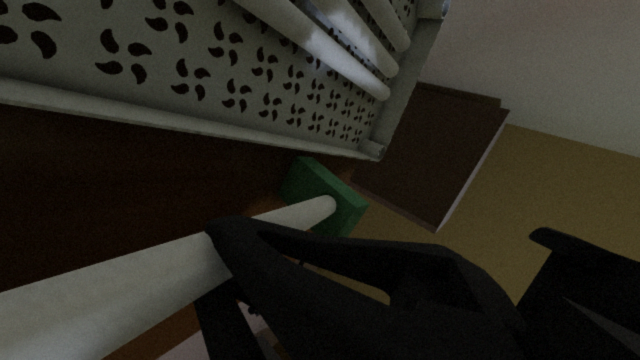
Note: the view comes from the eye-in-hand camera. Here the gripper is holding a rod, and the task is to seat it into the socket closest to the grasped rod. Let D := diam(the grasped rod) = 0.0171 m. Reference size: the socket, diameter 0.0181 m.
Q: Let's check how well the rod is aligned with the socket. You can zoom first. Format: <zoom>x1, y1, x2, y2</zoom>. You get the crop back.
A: <zoom>250, 130, 360, 240</zoom>
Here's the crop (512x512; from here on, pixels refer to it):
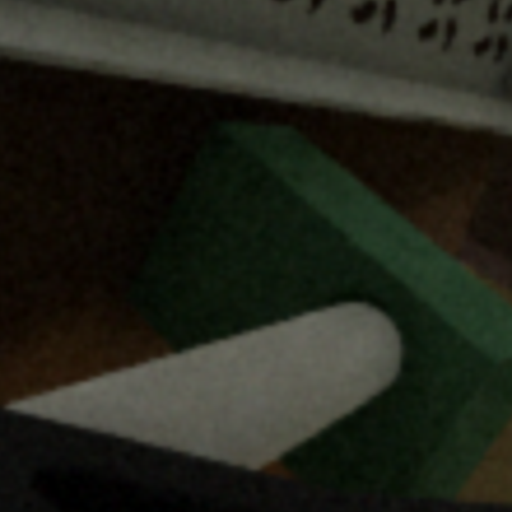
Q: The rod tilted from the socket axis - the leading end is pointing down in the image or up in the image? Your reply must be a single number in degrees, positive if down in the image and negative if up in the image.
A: -4
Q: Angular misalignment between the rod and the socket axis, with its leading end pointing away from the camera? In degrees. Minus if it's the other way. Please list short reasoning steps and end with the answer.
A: If it were straight, the rod would be seen about 35° from end-on
It's seen about 19° from end-on
Its back end leans 35 - 19 = 16° closer to the camera, so its leading end points farther from the camera
So: 16
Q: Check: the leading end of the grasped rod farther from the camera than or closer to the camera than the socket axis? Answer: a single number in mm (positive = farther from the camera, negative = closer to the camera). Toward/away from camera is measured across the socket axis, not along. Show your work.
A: Leading end at [355, 350], socket at [356, 339]
Gap along the axis ≈ 5.3 mm
Pushed straight in, it lands at [371, 347]
Its miss has a component of 13.4 px closer to the camera
Scale that way ≈ 4.5 px/mm
Offset = 13.4 / 4.5 = 3.0 mm
So: -3.0
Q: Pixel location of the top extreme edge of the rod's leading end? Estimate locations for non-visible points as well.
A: [345, 303]
